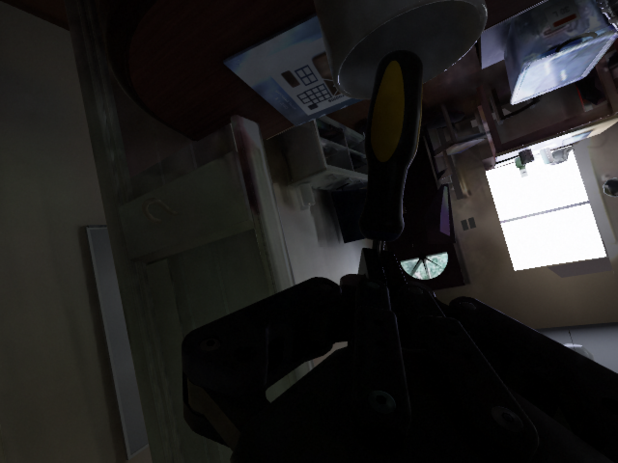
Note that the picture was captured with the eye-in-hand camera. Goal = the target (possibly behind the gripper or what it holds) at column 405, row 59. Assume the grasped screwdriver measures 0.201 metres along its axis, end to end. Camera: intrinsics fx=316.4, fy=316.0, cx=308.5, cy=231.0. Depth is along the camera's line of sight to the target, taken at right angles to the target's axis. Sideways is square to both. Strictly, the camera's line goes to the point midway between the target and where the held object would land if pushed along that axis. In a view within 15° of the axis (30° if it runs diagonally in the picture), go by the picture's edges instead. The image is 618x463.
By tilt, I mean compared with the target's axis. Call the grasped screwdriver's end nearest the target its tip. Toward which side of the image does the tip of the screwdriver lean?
Right

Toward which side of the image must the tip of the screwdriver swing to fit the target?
Left

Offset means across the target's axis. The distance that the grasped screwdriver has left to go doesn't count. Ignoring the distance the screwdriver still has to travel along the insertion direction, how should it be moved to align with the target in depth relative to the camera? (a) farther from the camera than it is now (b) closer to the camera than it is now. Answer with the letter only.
a

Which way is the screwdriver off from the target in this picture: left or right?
left

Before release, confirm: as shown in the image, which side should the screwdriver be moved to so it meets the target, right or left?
Right

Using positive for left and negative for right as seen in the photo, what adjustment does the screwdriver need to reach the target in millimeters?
-2.2 mm
